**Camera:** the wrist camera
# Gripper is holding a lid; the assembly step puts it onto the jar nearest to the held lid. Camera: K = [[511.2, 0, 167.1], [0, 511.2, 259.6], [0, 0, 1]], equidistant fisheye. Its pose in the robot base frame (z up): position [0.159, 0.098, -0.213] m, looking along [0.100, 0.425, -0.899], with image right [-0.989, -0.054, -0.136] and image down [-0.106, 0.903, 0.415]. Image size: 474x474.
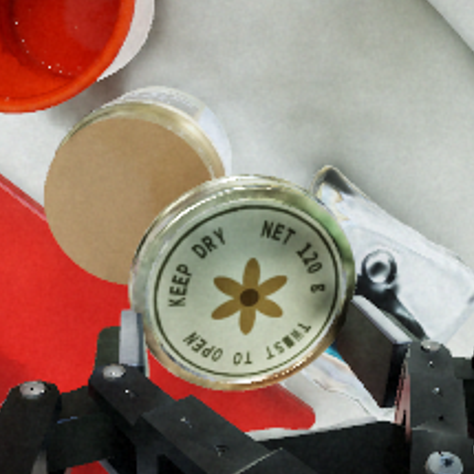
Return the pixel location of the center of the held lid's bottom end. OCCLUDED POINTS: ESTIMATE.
(243, 286)
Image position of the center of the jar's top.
(127, 206)
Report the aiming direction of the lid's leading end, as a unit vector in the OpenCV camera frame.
[-0.07, -0.38, 0.92]
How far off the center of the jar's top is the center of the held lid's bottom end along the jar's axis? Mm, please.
32 mm
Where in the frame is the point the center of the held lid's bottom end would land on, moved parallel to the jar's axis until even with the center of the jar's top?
(243, 247)
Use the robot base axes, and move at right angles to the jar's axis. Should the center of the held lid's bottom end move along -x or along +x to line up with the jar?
+x
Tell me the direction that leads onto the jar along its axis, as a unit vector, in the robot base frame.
[0.00, 0.00, -1.00]
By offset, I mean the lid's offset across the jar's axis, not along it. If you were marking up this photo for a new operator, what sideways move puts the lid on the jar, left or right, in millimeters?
Left, 47 mm
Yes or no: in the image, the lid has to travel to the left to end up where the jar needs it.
Yes
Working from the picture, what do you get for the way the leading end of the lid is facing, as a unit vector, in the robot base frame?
[0.21, 0.05, -0.98]
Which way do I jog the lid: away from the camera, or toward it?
toward
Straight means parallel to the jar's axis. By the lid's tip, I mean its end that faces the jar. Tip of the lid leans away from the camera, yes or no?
Yes
